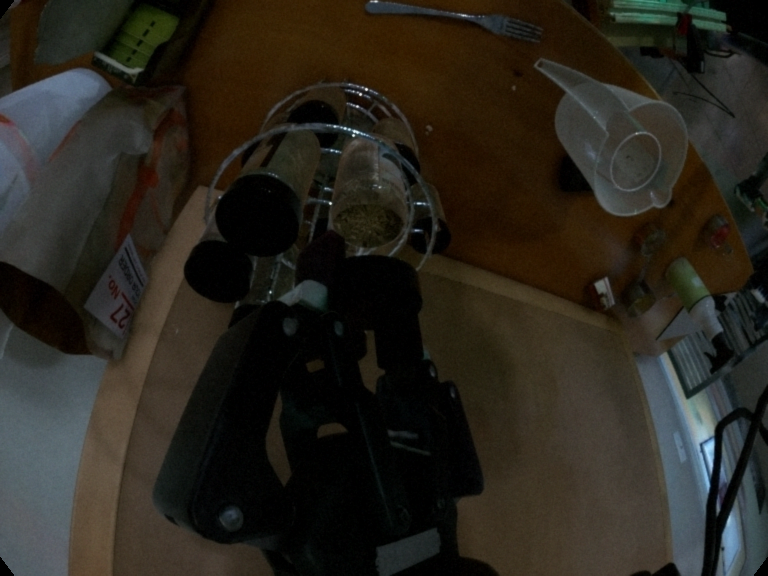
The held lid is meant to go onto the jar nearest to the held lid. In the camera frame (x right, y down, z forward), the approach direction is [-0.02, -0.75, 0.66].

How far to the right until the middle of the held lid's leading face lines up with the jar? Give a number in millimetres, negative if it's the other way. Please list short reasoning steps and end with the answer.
Leading end at (367, 284), jar at (368, 222)
Gap along the axis ≈ 44.8 mm
Pushed straight on, it lands at (368, 222)
Its miss has a component of 0.4 px to the right
Scale that way ≈ 1.89 px/mm
Offset = 0.4 / 1.89 = 0.2 mm
So: -0.2
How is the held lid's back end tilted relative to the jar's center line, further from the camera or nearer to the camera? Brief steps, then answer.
If it were straight, the held lid would be seen about 48° from end-on
It's seen about 60° from end-on
Its back end leans 60 - 48 = 12° further from the camera, so its leading end points nearer to the camera
So: further
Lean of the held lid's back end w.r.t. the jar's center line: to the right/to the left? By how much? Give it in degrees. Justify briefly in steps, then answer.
Leading end at (367, 284)
10 mm back along its center line: (368, 305)
If it were straight, that would be at (367, 303)
The difference has a component of 1.2 px to the right
At about 2.42 px/mm, that's 1.2 / 2.42 = 0.5 mm
Its back end leans asin(0.5 / 10) = 3° that way, so its leading end points to the left
So: right, 3°
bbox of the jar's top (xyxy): [333, 192, 403, 248]
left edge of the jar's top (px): (333, 221)
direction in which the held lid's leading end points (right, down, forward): [-0.07, -0.87, 0.49]
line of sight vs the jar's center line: 37°
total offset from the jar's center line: 0.2 mm
